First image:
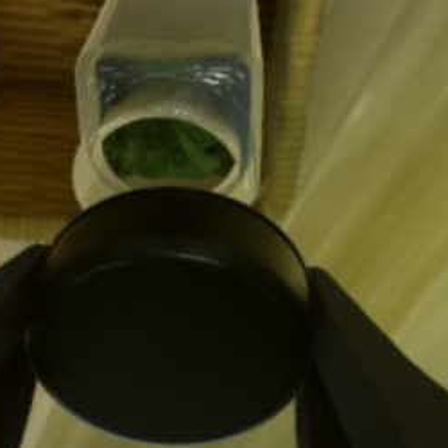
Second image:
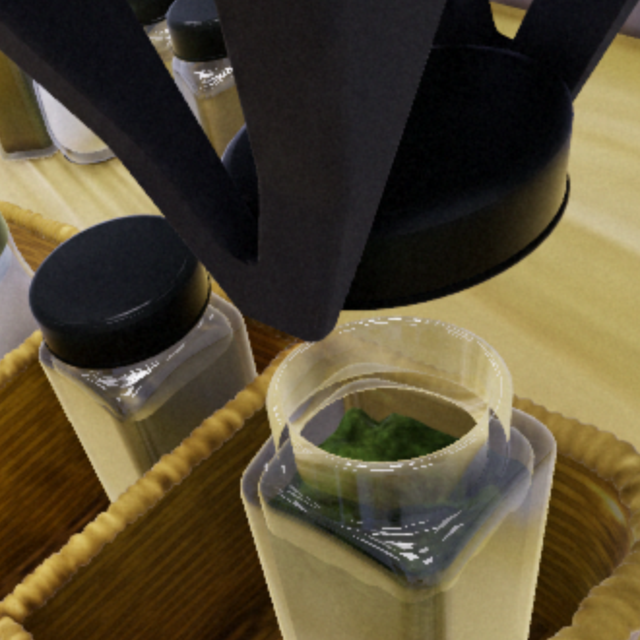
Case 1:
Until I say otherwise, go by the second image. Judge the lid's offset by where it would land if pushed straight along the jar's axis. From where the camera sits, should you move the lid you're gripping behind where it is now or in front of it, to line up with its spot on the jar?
In front
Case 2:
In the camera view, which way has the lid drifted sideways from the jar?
To the right
